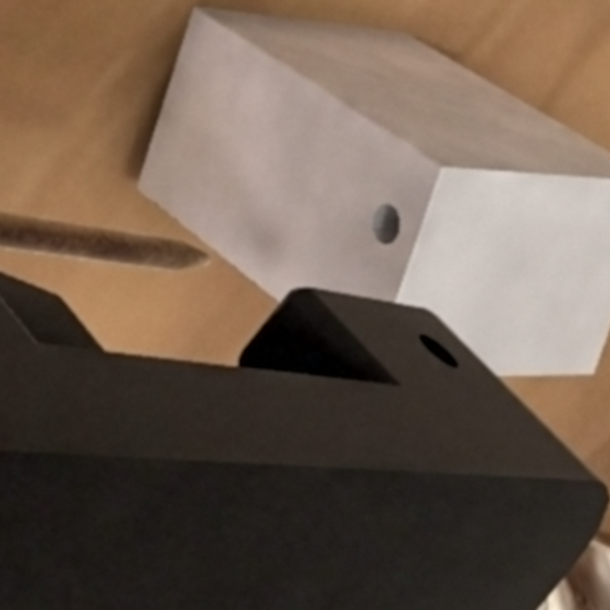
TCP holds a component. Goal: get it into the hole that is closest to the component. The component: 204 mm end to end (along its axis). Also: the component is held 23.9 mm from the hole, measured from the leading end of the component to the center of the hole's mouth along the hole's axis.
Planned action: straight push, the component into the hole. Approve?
Not yet. Swing the component's tail end 4 degrees toward the bottom of the picture and 20 degrees further from the camera, pivoting on its leading end. Move the component 5.5 mm toward the top of the picture and 9.2 mm nearer to the camera. Then slide it straight in.

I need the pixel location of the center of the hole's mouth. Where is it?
(386,224)

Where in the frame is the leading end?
(206,259)

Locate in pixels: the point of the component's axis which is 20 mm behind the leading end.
(123,246)

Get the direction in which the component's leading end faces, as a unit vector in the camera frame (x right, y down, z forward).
[0.52, 0.24, 0.82]

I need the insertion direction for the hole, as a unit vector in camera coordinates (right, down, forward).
[0.78, 0.14, 0.61]

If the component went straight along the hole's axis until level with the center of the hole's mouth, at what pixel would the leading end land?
(339,263)

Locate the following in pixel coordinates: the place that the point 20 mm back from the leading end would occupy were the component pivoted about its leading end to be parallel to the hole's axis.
(83,255)
